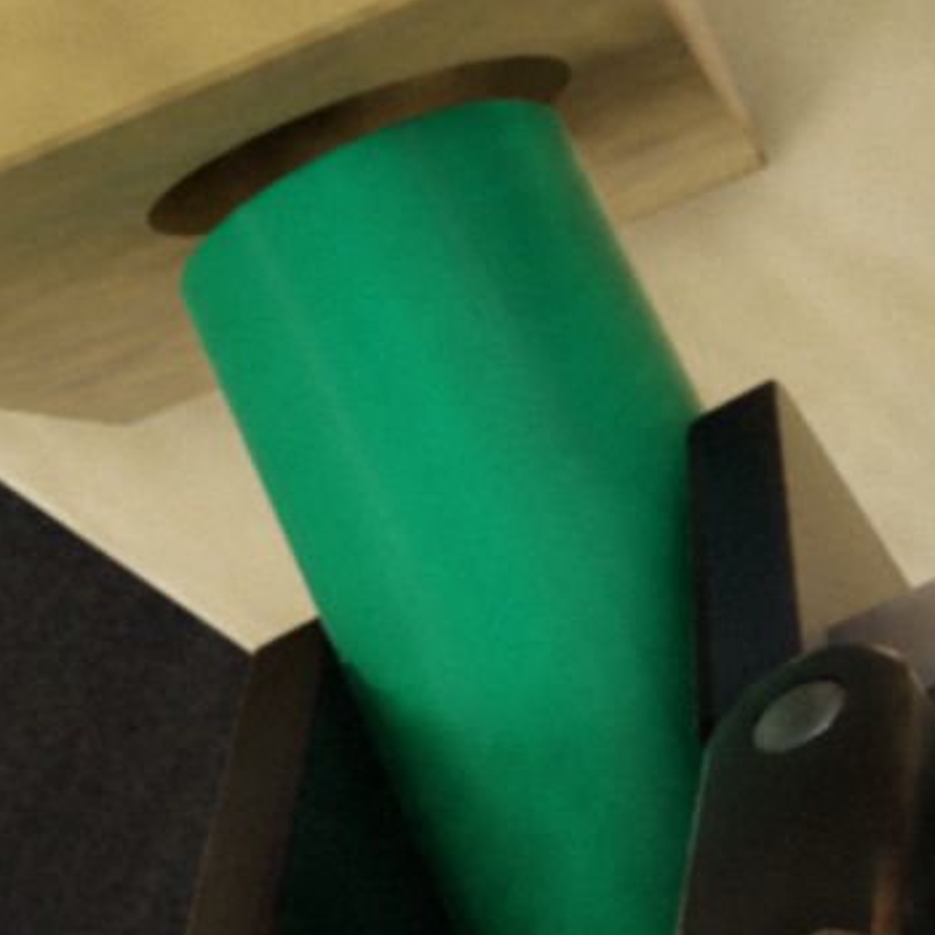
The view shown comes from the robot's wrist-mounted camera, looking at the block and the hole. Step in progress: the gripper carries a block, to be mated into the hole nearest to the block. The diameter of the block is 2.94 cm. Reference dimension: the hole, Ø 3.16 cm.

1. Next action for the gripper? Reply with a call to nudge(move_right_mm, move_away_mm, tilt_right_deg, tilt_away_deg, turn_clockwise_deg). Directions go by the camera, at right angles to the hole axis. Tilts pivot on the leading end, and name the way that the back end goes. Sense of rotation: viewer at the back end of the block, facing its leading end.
nudge(0.7, -0.2, -5, 7, 0)
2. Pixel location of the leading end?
(372, 207)
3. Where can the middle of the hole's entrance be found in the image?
(362, 149)
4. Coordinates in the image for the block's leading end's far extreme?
(395, 264)
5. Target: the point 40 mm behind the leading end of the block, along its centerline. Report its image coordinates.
(617, 732)
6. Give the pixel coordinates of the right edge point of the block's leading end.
(561, 120)
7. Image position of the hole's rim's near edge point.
(344, 98)
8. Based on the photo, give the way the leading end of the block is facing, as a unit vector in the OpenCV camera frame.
[-0.42, -0.85, 0.32]
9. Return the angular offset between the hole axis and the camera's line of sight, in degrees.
77.4 degrees
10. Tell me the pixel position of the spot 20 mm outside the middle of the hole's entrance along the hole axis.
(460, 414)
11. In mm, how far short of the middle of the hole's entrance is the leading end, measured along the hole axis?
4.1 mm
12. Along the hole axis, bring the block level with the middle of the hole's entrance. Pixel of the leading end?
(352, 153)
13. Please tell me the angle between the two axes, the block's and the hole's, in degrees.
8.5 degrees
